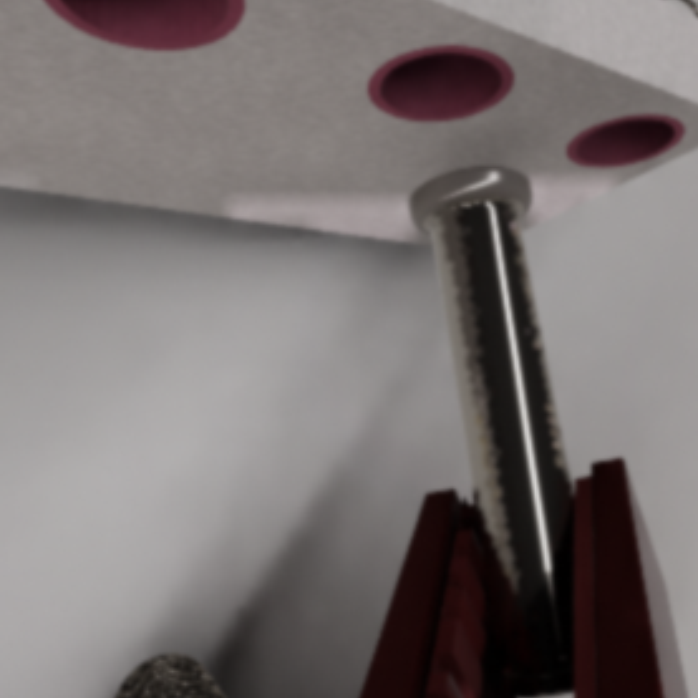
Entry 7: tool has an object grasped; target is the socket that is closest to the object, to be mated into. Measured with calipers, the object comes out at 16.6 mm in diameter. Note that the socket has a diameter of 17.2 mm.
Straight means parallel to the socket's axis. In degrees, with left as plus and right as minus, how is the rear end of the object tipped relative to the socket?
-3.2°

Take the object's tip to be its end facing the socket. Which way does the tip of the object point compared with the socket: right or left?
Left

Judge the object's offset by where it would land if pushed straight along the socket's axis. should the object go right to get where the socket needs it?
no

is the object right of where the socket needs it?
yes
